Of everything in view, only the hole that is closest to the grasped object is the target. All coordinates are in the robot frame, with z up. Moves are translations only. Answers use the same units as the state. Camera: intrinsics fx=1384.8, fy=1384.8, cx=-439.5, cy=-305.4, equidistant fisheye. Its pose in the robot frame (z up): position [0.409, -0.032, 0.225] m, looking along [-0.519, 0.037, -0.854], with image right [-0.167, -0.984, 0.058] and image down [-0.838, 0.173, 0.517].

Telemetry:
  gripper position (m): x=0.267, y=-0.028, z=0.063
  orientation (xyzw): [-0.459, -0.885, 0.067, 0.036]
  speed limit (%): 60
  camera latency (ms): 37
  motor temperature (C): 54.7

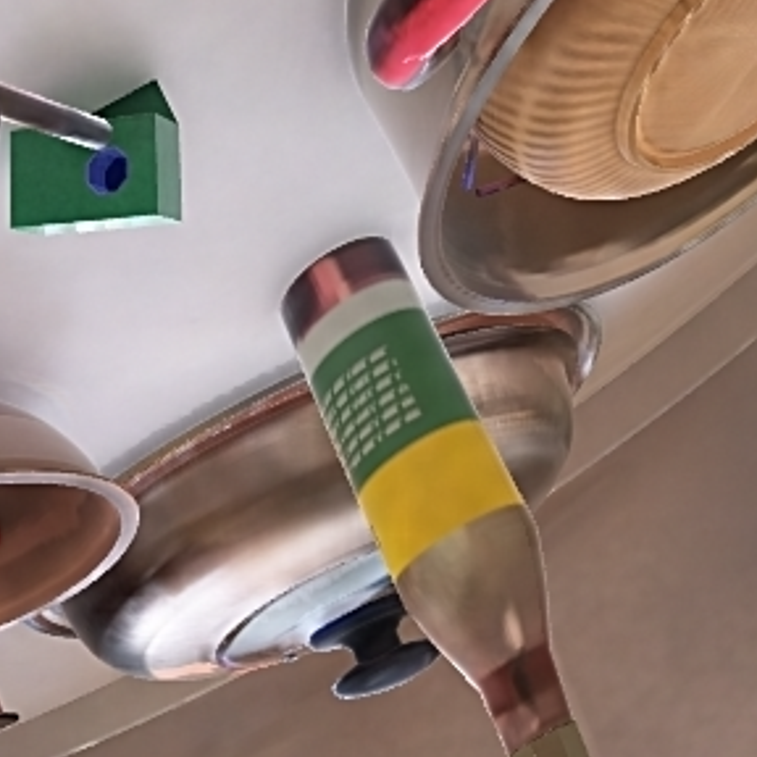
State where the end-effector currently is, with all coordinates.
x=0.267, y=-0.028, z=0.063

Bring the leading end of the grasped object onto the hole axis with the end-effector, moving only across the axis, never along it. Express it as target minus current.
x=-0.005, y=0.004, z=0.006

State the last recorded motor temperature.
54.7 C

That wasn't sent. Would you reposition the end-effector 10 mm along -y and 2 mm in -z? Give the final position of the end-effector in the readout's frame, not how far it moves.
x=0.267, y=-0.038, z=0.061
